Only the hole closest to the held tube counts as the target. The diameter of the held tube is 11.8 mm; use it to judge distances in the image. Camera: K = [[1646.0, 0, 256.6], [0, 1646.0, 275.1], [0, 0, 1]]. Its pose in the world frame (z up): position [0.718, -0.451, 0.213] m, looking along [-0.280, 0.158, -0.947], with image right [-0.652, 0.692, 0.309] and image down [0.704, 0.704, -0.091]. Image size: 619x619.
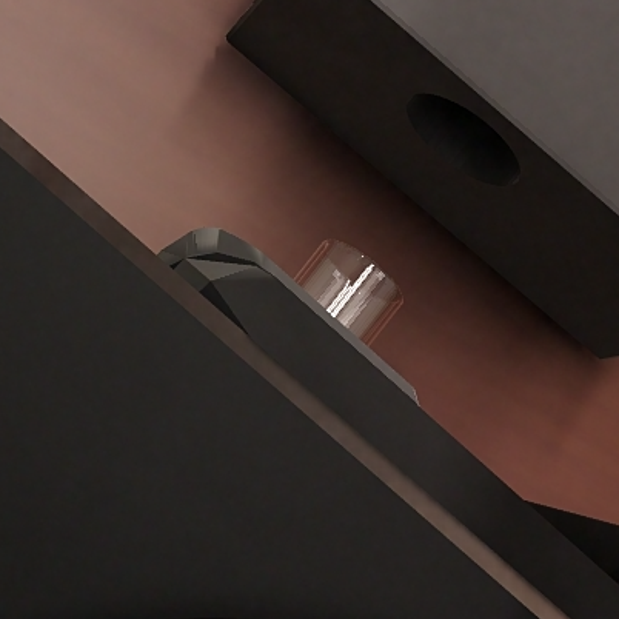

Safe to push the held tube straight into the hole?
Yes. It's lined up and straight, so slide it straight in.

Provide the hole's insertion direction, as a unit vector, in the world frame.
[-1.00, -0.08, 0.00]

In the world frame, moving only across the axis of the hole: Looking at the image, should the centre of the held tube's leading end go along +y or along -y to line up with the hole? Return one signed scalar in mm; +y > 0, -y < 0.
0.0

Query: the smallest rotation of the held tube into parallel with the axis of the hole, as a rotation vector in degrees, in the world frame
[0, -1, 1]

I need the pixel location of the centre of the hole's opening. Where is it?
x=462, y=140

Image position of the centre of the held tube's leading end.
x=363, y=271

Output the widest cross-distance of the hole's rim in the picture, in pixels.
137 px

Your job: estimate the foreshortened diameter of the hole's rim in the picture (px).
55 px

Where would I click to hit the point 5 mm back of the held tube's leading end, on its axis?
x=337, y=304

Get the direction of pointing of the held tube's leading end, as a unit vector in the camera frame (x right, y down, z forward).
[0.61, -0.75, 0.26]

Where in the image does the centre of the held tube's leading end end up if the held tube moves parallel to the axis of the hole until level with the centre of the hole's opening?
x=463, y=140

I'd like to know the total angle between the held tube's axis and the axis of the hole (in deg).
1°
